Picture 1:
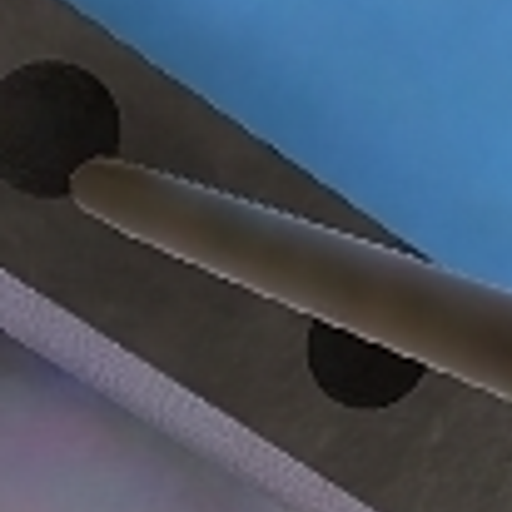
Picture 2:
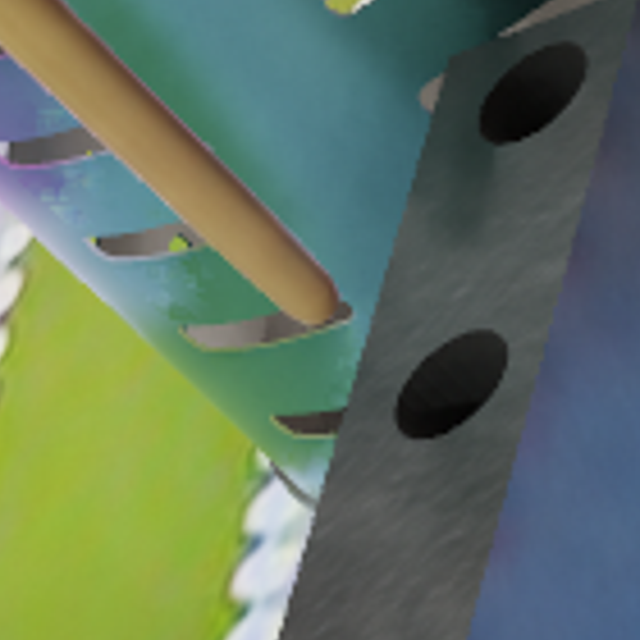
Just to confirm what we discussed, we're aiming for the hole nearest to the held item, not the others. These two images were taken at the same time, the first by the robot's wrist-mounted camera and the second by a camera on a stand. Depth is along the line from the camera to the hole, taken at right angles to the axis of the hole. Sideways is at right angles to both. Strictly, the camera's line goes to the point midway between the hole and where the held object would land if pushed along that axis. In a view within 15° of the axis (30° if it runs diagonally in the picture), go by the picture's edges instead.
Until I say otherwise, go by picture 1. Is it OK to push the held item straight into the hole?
No. Swing the held item's tail end 2.0° toward the top of the picture and 2.4° to the far side, pivoting on its leading end. Shift the held item 3 mm toward the top of the picture. Then guide it straight in.
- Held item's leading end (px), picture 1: (91, 182)
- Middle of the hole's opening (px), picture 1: (51, 129)
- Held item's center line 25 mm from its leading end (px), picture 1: (201, 223)
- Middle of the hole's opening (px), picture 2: (451, 384)
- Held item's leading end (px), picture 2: (328, 313)
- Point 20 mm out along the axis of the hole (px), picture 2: (292, 218)
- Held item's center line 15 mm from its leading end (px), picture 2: (200, 186)
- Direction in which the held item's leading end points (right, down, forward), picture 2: [0.66, 0.60, 0.44]
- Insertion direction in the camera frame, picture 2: [0.64, 0.59, 0.49]
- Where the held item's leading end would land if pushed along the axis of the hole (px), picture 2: (416, 405)
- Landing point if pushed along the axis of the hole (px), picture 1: (39, 169)
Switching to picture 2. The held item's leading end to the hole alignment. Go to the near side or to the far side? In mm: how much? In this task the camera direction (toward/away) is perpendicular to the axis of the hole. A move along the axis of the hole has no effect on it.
1 mm to the near side
